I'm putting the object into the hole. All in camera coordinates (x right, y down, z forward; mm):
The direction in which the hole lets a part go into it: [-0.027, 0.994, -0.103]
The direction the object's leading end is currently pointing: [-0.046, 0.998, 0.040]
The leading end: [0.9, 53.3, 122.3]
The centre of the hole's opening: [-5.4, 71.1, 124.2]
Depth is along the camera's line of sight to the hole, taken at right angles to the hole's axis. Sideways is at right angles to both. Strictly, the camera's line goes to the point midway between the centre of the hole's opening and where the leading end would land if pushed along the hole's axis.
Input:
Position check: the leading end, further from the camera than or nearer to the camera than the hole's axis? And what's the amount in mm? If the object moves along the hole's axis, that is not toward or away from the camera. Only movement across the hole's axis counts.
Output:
Nearer, 3.7 mm
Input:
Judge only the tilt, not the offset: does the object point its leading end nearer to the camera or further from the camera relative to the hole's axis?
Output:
Further
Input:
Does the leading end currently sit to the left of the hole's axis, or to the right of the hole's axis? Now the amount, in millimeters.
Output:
Right, 5.8 mm
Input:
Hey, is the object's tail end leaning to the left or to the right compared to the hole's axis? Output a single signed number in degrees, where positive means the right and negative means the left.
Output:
1.1
